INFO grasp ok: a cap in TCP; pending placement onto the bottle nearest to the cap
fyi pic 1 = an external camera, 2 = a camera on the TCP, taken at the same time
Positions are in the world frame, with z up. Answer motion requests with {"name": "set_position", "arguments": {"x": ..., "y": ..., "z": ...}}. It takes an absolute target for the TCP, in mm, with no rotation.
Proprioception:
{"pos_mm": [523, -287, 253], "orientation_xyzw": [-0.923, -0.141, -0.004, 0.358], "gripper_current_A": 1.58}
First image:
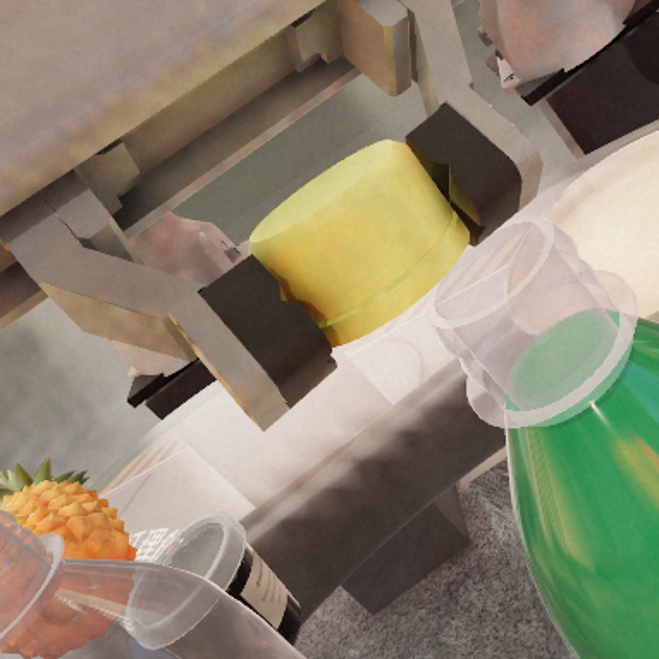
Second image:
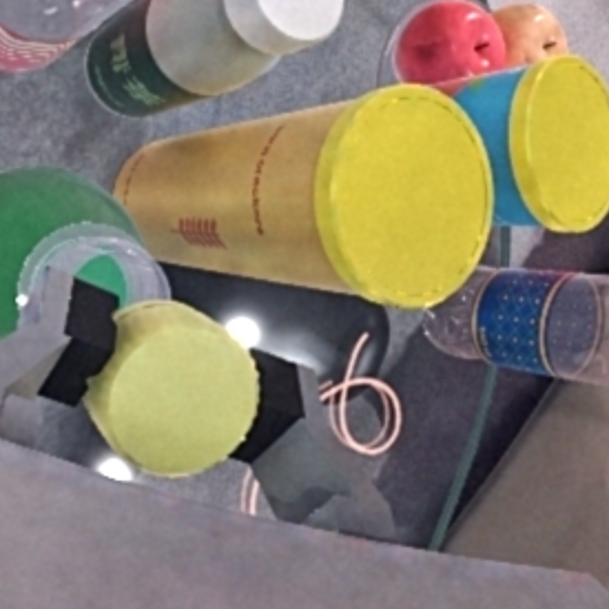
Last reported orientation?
[-0.923, -0.141, -0.004, 0.358]
